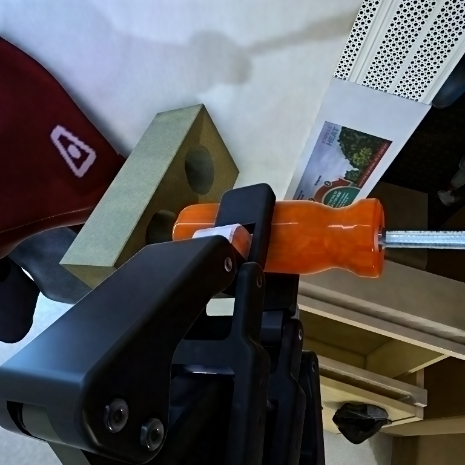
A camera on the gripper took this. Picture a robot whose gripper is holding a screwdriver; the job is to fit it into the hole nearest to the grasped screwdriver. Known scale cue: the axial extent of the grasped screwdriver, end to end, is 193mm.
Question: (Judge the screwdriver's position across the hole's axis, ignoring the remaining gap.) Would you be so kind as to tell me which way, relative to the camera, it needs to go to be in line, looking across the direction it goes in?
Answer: Away from the camera
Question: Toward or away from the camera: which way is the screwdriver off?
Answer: Toward the camera
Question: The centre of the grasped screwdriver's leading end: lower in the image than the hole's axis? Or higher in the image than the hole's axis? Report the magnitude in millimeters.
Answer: Higher, 2 mm
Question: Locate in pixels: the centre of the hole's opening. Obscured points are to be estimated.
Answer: (166, 239)
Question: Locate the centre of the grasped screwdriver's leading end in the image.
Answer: (187, 235)
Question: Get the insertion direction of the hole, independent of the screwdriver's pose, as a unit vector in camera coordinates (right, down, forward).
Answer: [-0.87, 0.01, 0.49]
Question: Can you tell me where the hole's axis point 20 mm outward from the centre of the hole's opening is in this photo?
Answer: (197, 239)
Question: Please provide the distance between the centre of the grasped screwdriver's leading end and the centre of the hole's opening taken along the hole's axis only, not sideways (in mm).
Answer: 20 mm
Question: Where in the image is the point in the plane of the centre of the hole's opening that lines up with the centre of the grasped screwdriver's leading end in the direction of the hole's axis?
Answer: (155, 235)
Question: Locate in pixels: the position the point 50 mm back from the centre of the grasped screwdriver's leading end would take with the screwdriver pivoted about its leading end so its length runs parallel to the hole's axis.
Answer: (286, 235)
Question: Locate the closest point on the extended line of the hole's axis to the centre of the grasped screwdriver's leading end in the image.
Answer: (197, 239)
